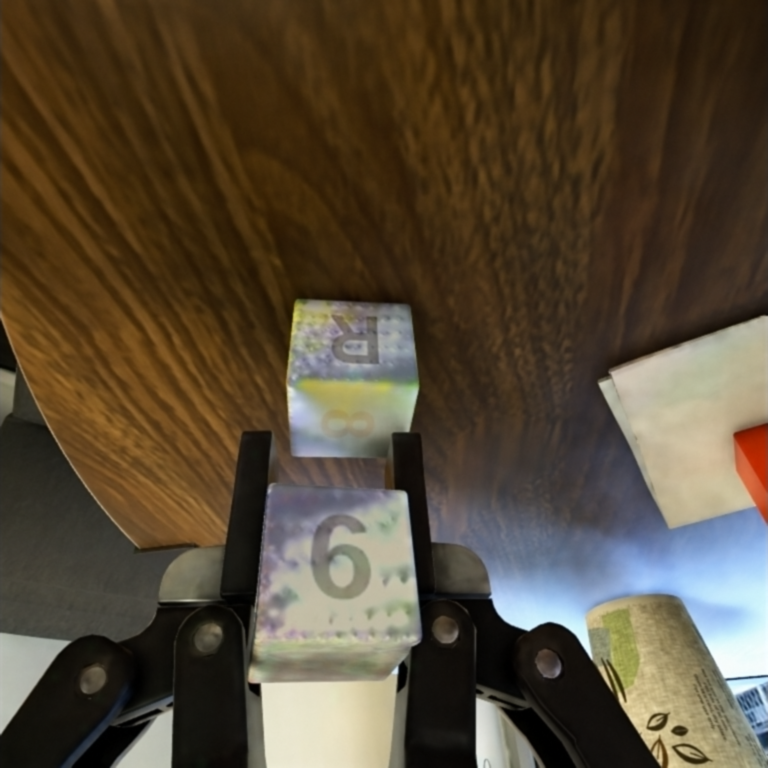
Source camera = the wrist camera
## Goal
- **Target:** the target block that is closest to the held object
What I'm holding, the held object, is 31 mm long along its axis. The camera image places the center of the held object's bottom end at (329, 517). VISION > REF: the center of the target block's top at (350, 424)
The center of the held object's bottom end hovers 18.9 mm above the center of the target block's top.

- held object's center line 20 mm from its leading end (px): (328, 607)
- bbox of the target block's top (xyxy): [285, 382, 420, 459]
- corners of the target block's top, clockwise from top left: (285, 382), (420, 385), (404, 459), (290, 458)
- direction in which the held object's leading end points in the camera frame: [-0.06, -0.75, 0.66]
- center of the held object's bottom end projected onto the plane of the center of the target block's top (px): (330, 449)
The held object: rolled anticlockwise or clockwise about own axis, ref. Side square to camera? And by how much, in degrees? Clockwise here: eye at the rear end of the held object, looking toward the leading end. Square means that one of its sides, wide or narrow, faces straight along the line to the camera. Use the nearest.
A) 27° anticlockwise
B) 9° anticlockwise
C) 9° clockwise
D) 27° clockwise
C
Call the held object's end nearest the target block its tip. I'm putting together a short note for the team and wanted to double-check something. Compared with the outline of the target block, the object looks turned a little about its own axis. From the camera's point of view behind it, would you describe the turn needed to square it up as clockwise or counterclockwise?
Counterclockwise
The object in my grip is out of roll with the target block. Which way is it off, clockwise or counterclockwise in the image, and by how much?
Clockwise, by 8°.
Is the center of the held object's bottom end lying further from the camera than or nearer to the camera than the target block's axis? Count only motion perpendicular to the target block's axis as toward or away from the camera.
further
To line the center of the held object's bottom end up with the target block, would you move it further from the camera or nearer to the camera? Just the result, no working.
nearer
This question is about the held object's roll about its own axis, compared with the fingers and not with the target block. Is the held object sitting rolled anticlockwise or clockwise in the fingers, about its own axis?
clockwise
